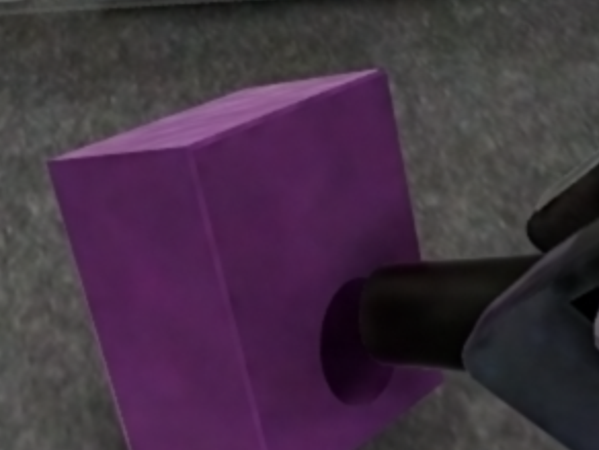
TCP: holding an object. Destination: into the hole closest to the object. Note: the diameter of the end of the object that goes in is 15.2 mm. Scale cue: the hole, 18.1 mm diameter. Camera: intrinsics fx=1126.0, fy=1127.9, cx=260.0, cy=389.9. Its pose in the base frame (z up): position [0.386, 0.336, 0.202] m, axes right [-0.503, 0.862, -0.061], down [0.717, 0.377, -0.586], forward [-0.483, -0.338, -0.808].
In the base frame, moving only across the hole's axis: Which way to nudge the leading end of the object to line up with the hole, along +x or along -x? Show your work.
Move toward the bottom of the picture ≈ 4.0 mm, along [0.71, 0.32, -0.63]
Move to the far side ≈ -2.5 mm, along [-0.71, 0.32, -0.63]
x: 4.0 × 0.71 + -2.5 × -0.71 = 4.6 mm
=> +x

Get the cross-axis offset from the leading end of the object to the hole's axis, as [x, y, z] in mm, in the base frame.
[4.6, 0.5, -1.0]

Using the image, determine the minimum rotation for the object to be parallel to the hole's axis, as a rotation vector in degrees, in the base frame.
[2, 2, -3]

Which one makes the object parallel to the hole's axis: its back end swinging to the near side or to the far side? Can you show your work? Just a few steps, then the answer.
If it were straight, the object would be seen about 54° from end-on
It's seen about 58° from end-on
Its back end leans 58 - 54 = 4° to the far side, so its leading end points to the near side
=> near side

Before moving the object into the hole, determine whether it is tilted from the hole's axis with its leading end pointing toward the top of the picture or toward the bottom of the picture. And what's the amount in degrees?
1° down

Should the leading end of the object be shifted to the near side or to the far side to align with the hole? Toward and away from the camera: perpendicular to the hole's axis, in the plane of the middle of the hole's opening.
near side

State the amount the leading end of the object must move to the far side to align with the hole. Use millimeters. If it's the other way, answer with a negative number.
-2.5

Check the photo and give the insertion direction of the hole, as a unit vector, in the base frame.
[0.00, -0.89, -0.45]

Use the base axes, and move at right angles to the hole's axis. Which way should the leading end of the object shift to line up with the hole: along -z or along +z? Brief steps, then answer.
Move toward the bottom of the picture ≈ 4.0 mm, along [0.71, 0.32, -0.63]
Move to the far side ≈ -2.5 mm, along [-0.71, 0.32, -0.63]
z: 4.0 × -0.63 + -2.5 × -0.63 = -0.9 mm
=> -z

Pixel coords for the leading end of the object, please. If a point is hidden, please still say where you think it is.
(386, 314)

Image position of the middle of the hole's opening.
(361, 342)

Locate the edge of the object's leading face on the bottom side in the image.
(384, 365)

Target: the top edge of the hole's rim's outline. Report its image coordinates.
(364, 276)

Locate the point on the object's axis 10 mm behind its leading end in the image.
(449, 314)

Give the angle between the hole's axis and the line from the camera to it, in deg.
53

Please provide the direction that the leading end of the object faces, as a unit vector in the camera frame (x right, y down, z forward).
[-0.78, -0.05, 0.62]

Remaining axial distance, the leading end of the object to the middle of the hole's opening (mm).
2.3 mm

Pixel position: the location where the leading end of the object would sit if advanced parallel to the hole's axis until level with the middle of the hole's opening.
(372, 313)

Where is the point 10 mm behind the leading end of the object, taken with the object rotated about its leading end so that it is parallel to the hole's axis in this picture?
(447, 316)

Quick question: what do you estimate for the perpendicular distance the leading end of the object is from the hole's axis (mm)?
4.7
